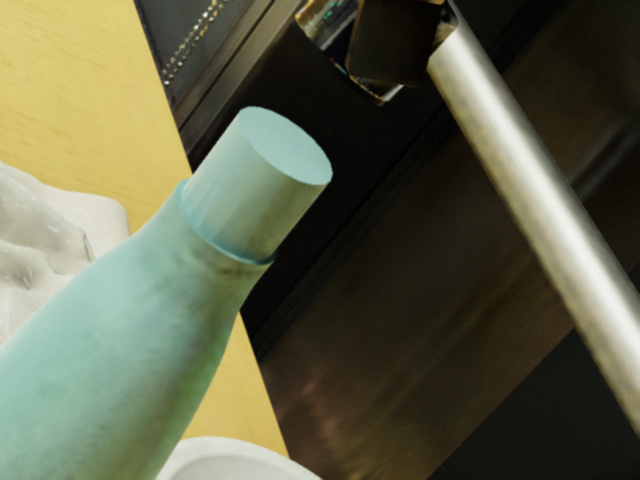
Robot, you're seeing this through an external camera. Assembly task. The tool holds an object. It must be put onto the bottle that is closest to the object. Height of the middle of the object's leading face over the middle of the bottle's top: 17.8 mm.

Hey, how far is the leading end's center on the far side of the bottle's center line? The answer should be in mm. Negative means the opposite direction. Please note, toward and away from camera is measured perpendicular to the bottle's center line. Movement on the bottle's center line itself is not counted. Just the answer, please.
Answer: 28.7

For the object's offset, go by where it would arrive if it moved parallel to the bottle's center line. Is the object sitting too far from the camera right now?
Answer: Yes

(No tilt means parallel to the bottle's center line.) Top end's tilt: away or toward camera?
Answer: away

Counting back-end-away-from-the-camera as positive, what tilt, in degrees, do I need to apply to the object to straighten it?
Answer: -10 degrees

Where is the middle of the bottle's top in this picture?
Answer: (286, 144)

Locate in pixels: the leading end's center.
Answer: (336, 64)

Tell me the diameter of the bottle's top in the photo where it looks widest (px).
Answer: 113 px

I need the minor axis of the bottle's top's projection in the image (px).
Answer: 45 px

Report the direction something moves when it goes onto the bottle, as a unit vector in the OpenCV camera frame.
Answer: [-0.57, 0.70, 0.43]

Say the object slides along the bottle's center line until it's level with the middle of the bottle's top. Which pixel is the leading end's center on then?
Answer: (302, 108)
